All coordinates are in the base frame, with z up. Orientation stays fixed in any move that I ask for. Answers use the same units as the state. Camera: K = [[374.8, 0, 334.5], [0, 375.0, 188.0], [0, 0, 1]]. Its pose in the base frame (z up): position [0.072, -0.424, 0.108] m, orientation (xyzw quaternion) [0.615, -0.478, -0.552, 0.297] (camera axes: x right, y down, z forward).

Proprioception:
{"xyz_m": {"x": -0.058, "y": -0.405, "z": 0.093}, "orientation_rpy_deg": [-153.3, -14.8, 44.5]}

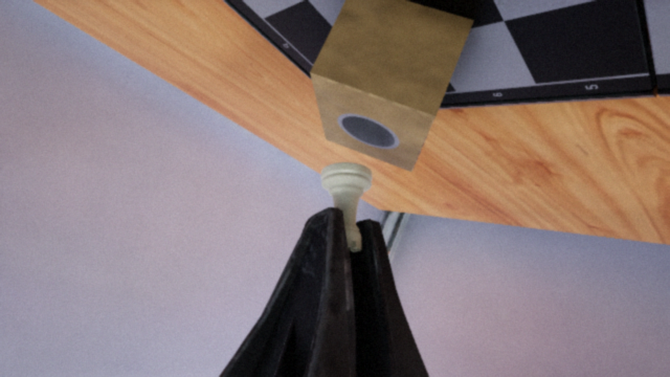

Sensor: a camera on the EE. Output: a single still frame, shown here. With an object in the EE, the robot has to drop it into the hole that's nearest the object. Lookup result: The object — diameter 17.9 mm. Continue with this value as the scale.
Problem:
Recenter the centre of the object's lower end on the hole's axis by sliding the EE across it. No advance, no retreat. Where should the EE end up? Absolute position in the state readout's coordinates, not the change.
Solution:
{"x": -0.064, "y": -0.405, "z": 0.093}

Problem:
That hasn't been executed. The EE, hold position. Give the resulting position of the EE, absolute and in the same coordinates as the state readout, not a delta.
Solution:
{"x": -0.058, "y": -0.405, "z": 0.093}

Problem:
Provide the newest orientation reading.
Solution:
[-153.3, -14.8, 44.5]
